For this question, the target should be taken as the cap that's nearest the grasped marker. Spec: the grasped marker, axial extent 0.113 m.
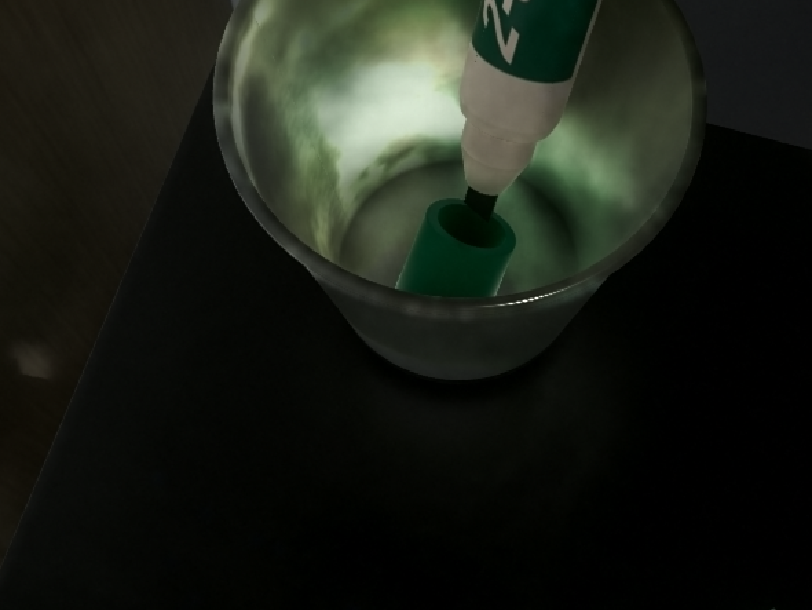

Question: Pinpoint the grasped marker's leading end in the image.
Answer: (479, 214)

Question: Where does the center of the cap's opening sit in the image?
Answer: (472, 225)

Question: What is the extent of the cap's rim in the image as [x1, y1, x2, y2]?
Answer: [437, 204, 505, 248]

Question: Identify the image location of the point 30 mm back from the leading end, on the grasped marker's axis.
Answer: (527, 58)

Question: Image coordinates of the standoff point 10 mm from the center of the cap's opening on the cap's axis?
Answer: (491, 177)

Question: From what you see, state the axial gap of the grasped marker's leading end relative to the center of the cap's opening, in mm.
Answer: 1 mm

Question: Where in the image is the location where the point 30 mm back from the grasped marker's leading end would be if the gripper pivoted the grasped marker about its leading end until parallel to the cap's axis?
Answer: (544, 56)

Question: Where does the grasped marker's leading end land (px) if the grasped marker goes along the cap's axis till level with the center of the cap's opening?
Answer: (477, 221)

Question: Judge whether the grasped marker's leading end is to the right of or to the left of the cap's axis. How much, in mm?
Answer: Right, 1 mm

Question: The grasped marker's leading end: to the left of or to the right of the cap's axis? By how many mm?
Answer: Right, 1 mm

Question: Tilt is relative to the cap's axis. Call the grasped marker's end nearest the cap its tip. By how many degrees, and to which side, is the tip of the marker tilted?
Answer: 4° to the right

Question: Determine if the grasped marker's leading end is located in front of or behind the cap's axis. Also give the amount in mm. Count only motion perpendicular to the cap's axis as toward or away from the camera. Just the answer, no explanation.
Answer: Behind, 2 mm

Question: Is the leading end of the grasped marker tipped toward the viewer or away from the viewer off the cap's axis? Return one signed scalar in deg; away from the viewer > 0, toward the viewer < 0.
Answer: 5

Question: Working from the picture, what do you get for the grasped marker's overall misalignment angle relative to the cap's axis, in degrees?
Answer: 7 degrees
